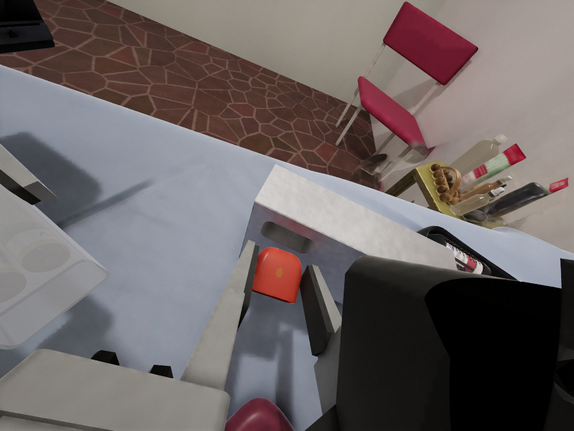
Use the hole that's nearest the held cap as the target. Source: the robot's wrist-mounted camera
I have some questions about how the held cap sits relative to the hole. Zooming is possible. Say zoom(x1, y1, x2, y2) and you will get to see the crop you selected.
zoom(230, 170, 360, 300)
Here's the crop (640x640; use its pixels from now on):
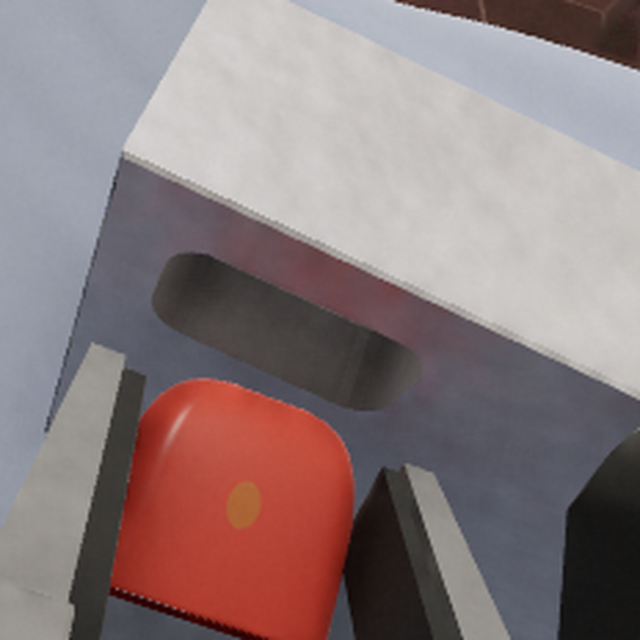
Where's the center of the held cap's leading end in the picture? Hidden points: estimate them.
(258, 402)
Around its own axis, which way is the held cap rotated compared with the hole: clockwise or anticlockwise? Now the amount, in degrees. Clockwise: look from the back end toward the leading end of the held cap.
clockwise, 2.5°
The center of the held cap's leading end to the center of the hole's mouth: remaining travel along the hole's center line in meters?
0.0072 m
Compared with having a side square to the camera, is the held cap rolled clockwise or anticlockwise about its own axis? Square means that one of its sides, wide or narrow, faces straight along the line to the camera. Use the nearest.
clockwise
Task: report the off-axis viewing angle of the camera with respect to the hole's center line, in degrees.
61.6°
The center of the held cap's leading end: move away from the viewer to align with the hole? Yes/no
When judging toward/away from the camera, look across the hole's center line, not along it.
no
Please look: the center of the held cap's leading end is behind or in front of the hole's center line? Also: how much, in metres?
behind, 0.0044 m
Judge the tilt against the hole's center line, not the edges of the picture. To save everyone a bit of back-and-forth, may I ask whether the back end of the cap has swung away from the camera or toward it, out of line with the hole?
Away
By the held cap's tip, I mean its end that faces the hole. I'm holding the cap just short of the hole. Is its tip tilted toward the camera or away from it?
Toward the camera.
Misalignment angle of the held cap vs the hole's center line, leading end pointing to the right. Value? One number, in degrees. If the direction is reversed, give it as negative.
-3.9
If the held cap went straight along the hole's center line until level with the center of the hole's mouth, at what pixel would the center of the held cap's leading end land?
(277, 353)
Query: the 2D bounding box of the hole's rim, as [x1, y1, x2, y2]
[143, 238, 439, 420]
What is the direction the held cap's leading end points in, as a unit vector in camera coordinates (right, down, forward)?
[0.27, -0.85, 0.44]
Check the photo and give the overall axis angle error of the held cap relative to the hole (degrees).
9.4°
